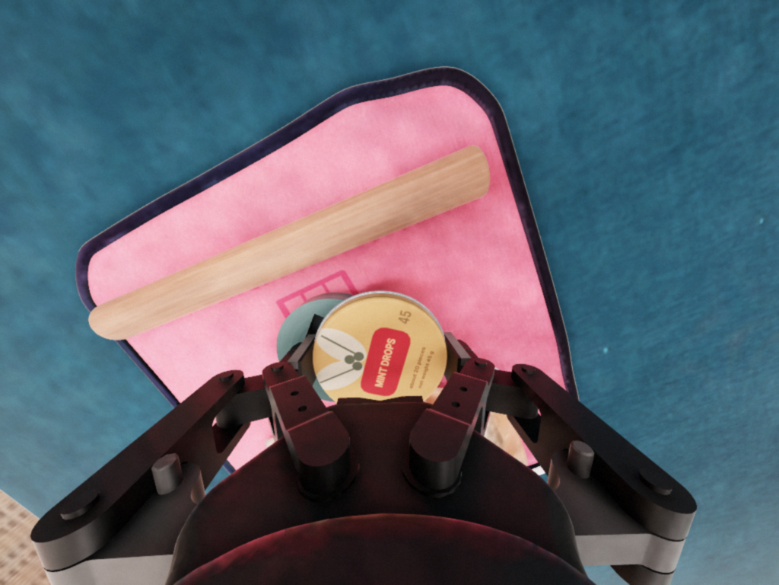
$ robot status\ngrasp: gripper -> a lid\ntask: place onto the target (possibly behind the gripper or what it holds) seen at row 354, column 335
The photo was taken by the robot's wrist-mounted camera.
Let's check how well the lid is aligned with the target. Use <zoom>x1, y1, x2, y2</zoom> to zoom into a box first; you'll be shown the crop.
<zoom>230, 160, 540, 470</zoom>
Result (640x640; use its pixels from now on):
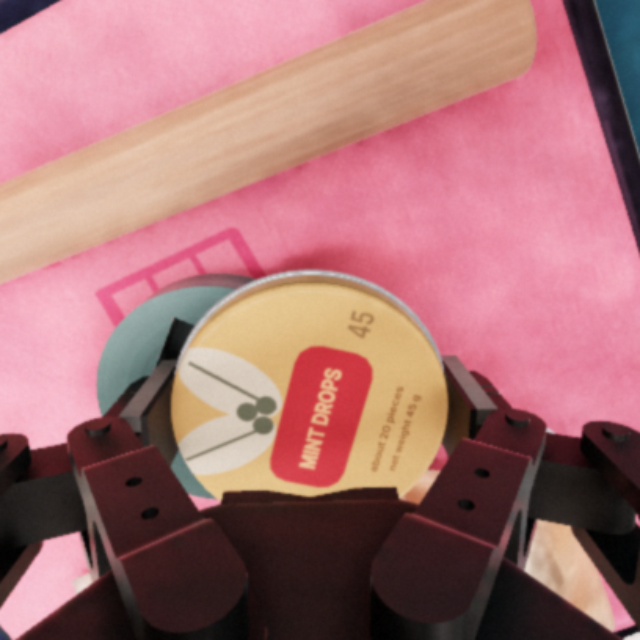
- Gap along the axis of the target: 7.0 mm
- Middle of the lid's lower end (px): (311,400)
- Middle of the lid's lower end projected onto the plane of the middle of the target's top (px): (312,387)
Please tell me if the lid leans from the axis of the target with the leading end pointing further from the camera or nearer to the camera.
Further
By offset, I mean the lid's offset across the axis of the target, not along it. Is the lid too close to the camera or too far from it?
Too close
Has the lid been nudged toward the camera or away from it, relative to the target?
Toward it
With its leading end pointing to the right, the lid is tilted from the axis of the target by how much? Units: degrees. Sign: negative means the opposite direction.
-2.6
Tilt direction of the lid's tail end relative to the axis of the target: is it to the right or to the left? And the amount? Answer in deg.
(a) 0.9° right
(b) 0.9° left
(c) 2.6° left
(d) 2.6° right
d
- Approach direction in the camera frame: [0.02, -0.29, 0.96]
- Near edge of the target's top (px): (244,290)
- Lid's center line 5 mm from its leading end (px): (311,409)
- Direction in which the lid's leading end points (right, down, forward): [-0.04, -0.27, 0.96]
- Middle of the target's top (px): (217,400)
